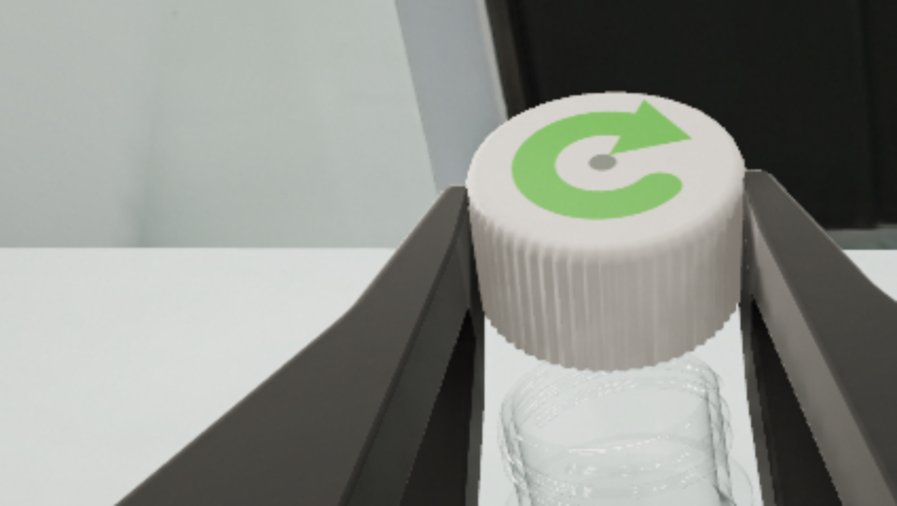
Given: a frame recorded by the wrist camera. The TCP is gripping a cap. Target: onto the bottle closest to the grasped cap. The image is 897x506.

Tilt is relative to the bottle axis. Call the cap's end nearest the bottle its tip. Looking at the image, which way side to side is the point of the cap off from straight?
Left
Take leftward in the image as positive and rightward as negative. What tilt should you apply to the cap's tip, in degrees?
-4°
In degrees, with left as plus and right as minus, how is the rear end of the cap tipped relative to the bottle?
-4°
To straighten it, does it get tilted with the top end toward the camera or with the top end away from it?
Top away
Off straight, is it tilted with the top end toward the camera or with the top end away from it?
Top toward
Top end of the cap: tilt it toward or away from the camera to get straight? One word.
away
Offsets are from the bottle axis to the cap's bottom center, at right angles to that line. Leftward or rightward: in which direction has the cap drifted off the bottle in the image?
Rightward
